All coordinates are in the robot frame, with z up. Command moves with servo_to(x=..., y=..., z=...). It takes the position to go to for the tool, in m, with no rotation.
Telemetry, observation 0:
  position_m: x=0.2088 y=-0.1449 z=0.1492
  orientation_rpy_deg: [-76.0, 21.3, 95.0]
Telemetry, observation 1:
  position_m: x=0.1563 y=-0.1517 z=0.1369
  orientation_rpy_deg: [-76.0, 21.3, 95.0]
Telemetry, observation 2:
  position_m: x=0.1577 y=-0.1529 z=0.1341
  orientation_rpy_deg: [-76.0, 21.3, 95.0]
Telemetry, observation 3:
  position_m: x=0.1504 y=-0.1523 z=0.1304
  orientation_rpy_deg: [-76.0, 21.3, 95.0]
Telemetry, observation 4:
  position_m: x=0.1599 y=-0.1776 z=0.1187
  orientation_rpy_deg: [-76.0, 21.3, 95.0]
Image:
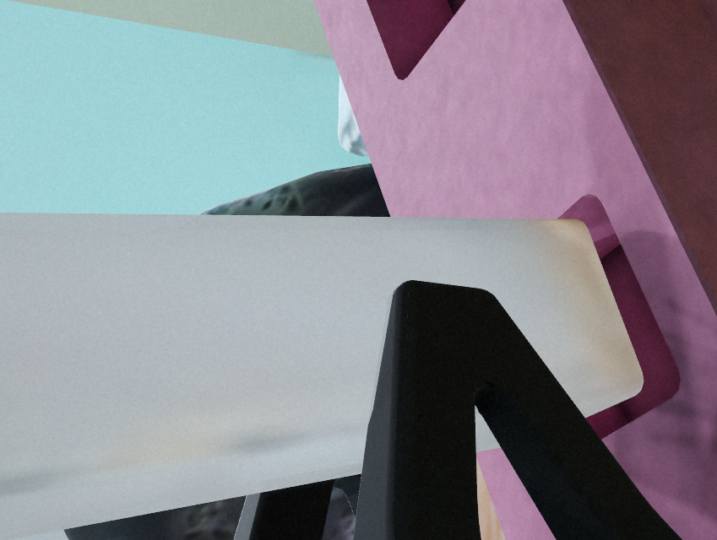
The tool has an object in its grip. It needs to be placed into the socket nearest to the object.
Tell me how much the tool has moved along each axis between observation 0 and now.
x=-0.0489 y=-0.0327 z=-0.0305
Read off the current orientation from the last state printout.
[-76.0, 21.3, 95.0]
